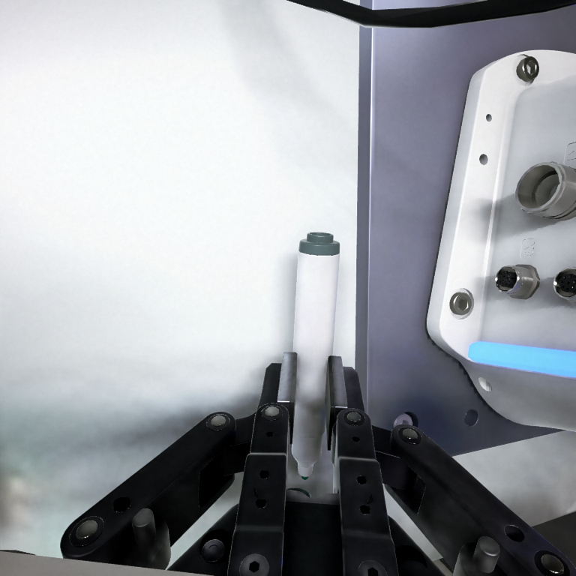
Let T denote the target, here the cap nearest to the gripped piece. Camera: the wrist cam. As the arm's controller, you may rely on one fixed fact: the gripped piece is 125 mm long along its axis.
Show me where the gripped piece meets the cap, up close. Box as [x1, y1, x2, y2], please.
[240, 410, 370, 540]
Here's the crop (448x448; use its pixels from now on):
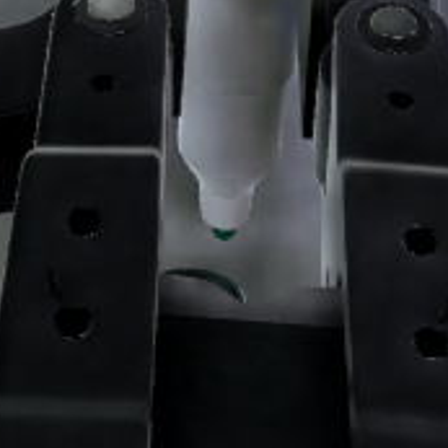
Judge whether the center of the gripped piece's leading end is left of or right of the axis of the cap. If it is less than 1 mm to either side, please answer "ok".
right
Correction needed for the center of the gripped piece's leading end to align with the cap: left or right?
left
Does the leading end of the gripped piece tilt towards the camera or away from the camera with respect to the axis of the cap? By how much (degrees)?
away, 11°
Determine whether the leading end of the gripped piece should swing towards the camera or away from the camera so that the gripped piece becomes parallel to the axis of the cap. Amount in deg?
towards, 11°
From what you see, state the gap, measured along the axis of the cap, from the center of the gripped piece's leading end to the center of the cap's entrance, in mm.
9.9 mm
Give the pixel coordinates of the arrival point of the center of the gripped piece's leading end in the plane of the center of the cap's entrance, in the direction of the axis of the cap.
[224, 300]
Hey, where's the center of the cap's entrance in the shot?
[189, 300]
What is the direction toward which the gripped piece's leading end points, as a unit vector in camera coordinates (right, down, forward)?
[-0.04, 0.96, 0.27]
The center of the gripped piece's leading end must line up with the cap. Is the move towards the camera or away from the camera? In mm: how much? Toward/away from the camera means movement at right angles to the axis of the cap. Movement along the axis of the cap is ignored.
away, 0.2 mm
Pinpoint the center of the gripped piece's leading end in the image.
[223, 236]
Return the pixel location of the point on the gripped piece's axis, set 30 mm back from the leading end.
[234, 60]
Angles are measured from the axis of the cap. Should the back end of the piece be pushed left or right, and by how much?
Left, 4°
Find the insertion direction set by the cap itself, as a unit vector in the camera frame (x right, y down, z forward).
[0.02, 1.00, 0.08]
